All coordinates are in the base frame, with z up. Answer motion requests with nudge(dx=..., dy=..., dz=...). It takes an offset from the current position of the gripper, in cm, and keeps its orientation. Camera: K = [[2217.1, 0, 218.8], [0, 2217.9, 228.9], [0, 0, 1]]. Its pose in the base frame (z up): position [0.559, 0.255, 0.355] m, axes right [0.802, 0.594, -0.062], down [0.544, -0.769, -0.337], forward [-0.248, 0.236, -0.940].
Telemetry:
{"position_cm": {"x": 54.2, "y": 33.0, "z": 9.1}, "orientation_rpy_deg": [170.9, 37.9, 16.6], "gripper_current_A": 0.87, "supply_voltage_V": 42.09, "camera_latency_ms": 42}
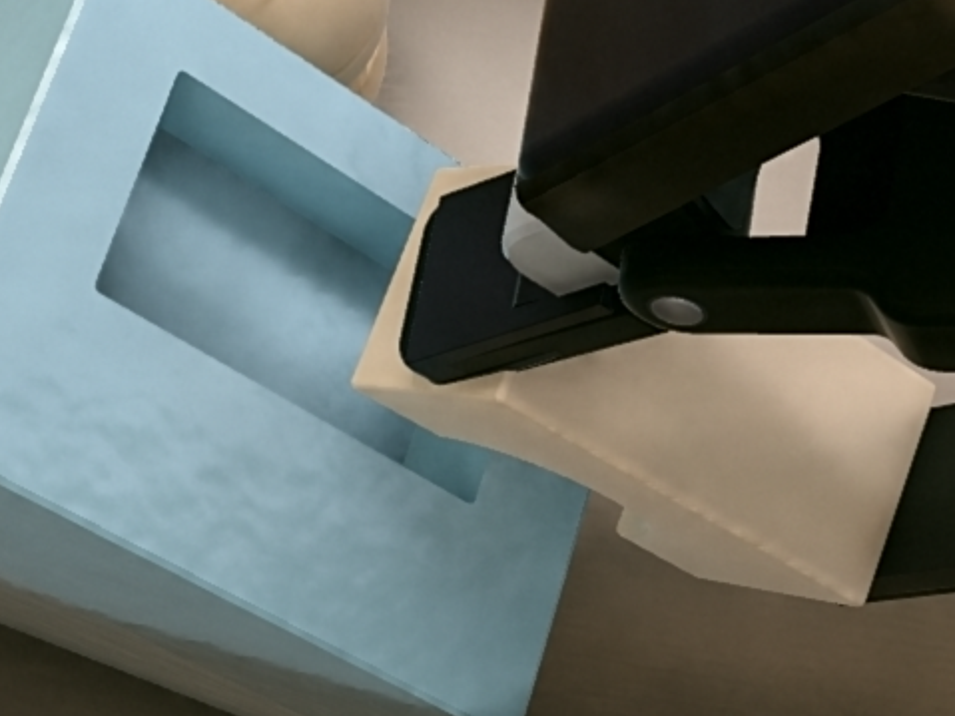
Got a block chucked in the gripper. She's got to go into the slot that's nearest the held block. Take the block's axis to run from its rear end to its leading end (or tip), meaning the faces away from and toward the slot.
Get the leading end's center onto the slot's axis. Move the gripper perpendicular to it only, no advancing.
nudge(dx=-2.2, dy=-0.7, dz=1.8)
